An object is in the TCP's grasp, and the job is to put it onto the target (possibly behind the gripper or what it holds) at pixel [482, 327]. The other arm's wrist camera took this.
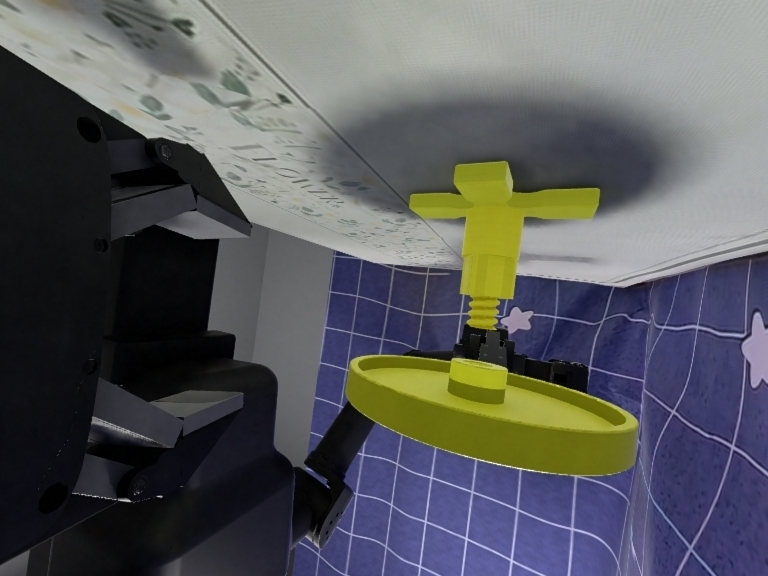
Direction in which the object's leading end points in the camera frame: [0.15, -0.99, 0.07]
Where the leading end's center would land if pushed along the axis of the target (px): (483, 327)
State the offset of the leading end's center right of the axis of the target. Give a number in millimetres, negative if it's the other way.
0.6
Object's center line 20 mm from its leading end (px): (475, 390)
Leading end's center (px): (479, 363)
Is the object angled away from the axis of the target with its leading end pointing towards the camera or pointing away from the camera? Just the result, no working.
Away
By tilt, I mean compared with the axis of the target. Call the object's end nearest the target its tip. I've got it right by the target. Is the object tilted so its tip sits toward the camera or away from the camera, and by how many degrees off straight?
Tip away from the camera, 3°
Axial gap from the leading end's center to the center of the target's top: 27.4 mm
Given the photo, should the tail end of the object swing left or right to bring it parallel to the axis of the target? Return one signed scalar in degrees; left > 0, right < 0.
-1
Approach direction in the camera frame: [0.12, -0.99, 0.02]
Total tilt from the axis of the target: 4 degrees
